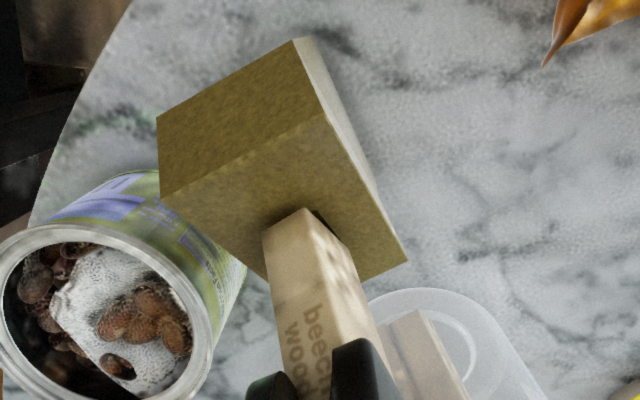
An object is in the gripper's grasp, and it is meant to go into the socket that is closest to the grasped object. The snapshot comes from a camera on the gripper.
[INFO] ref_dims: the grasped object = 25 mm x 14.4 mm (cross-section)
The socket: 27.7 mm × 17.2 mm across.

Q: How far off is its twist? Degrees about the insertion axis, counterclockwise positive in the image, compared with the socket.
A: +6

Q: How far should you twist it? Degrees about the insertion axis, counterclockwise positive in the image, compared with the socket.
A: -6

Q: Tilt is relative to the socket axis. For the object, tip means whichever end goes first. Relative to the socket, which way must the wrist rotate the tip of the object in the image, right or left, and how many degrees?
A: Left, 2 degrees

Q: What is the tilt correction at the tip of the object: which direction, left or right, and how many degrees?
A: Left, 2°

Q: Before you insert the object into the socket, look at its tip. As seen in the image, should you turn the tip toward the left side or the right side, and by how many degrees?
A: The left side, 2 degrees

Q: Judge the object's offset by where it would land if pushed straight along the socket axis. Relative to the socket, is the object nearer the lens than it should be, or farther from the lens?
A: Nearer

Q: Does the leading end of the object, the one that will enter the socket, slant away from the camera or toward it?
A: away
